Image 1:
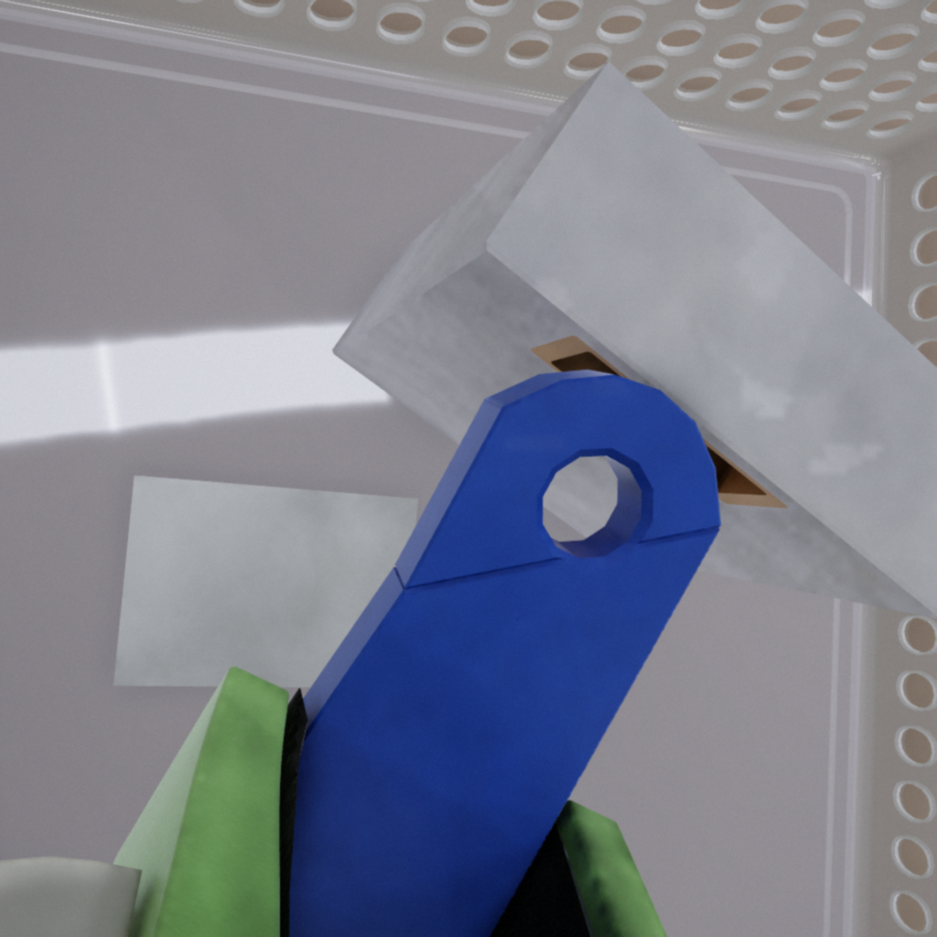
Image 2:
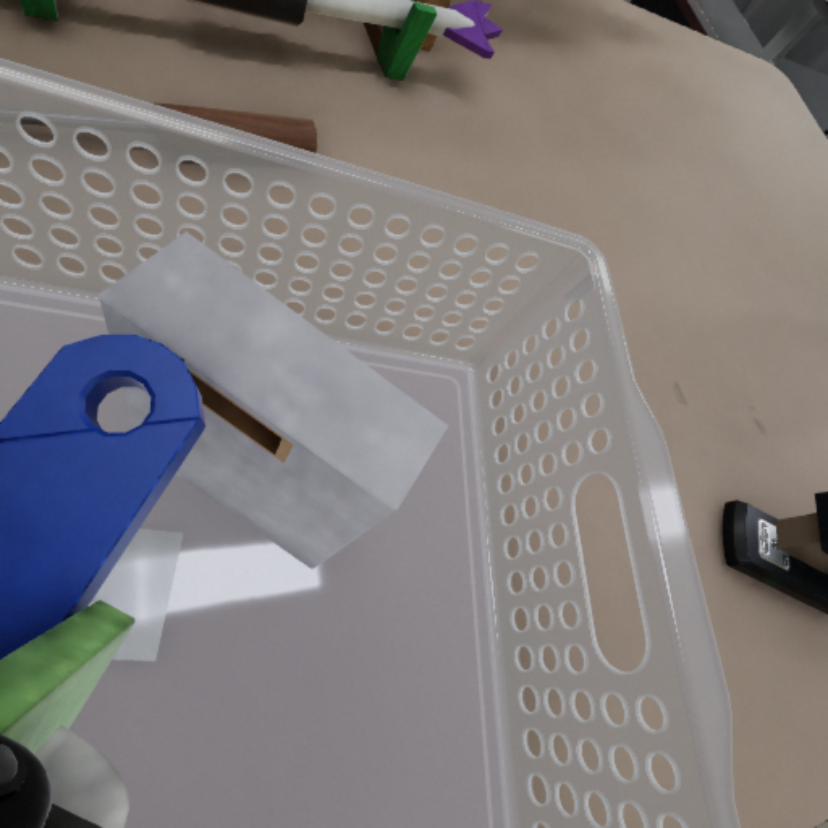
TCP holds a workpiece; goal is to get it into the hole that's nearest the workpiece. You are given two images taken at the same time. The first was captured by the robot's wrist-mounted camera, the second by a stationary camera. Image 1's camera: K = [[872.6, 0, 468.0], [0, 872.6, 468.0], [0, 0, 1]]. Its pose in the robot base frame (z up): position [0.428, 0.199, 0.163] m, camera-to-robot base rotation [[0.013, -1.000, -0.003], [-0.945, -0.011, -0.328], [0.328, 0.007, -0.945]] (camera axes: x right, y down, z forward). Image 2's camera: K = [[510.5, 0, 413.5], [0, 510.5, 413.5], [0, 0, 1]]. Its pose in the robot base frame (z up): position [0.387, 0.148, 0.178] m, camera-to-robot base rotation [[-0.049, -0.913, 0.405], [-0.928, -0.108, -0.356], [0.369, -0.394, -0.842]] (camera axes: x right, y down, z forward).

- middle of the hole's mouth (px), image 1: (657, 427)
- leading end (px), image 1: (648, 388)
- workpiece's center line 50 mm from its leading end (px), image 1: (374, 842)
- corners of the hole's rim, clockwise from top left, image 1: (549, 361), (589, 351), (768, 495), (715, 492)
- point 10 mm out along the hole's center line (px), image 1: (613, 501)
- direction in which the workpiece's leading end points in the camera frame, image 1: [0.51, -0.86, -0.05]
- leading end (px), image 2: (168, 352)
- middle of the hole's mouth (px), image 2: (224, 408)
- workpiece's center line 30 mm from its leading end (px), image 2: (46, 504)
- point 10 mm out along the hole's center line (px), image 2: (189, 444)
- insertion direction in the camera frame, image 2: [0.47, -0.70, 0.53]
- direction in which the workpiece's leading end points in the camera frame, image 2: [0.46, -0.82, 0.34]
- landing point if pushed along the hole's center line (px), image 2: (181, 340)
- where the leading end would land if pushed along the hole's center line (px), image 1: (666, 359)

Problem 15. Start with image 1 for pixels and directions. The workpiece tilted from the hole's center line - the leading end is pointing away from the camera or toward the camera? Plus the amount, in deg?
toward, 13.1°

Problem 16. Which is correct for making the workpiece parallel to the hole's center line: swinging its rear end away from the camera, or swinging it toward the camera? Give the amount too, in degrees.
toward, 13.1°

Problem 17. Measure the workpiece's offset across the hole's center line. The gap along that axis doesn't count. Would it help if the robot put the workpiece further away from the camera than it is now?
Yes

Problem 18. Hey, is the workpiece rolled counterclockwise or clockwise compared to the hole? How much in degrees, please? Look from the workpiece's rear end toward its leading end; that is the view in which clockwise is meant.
counterclockwise, 0.7°

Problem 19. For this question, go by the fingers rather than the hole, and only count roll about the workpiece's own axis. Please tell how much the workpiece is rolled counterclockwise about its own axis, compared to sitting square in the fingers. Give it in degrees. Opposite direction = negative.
0.7

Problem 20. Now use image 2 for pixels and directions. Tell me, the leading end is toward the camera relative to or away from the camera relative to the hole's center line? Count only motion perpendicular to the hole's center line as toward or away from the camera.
toward

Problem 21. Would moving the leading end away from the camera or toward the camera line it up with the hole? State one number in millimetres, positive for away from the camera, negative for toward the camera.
11.4

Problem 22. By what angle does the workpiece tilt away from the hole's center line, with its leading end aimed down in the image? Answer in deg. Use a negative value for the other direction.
-8.8
